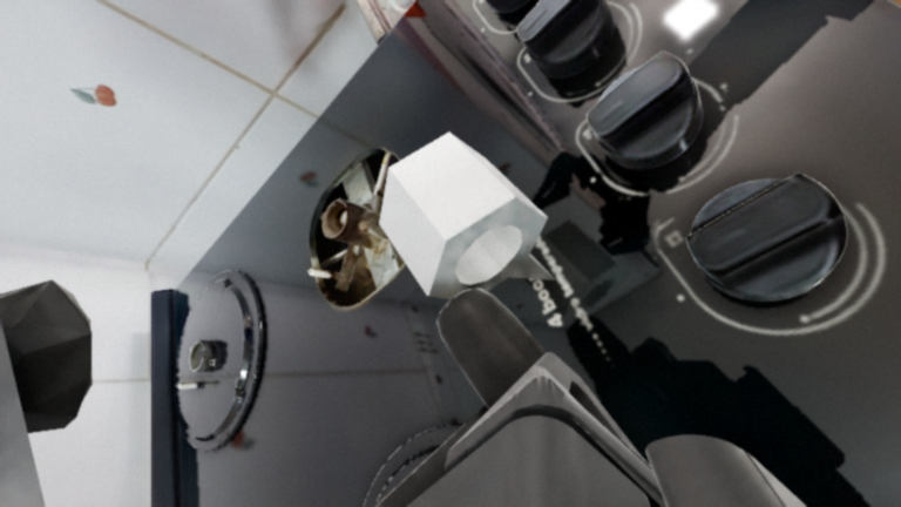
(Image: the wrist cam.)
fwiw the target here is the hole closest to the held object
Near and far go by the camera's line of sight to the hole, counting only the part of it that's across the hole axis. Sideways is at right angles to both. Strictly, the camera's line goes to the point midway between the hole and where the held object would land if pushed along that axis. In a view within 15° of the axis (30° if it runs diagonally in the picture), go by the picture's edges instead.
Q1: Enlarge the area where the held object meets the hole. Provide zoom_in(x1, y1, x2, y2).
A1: zoom_in(350, 170, 570, 390)
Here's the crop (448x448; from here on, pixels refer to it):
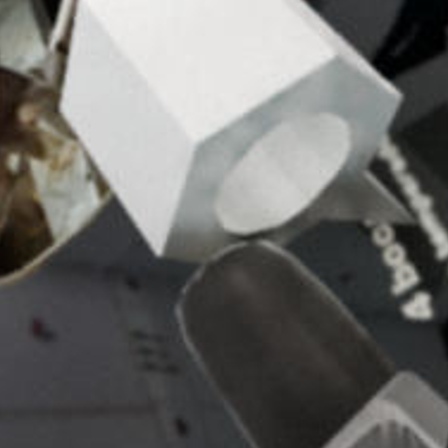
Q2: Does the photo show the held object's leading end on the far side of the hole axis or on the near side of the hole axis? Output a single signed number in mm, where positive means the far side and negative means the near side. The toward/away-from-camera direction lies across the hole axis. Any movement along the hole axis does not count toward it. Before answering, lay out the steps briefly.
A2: Leading end at [215, 267], hole at [284, 176]
Gap along the axis ≈ 3.9 mm
Pushed straight in, it lands at [205, 252]
Its miss has a component of 10.8 px to the far side
Scale that way ≈ 2.71 px/mm
Offset = 10.8 / 2.71 = 4.0 mm
=> +4.0
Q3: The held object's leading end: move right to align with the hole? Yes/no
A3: Yes
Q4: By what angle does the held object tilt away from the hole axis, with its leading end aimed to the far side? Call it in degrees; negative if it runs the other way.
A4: -11
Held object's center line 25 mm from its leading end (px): [303, 380]
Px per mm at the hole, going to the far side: 2.8
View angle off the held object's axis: 73°
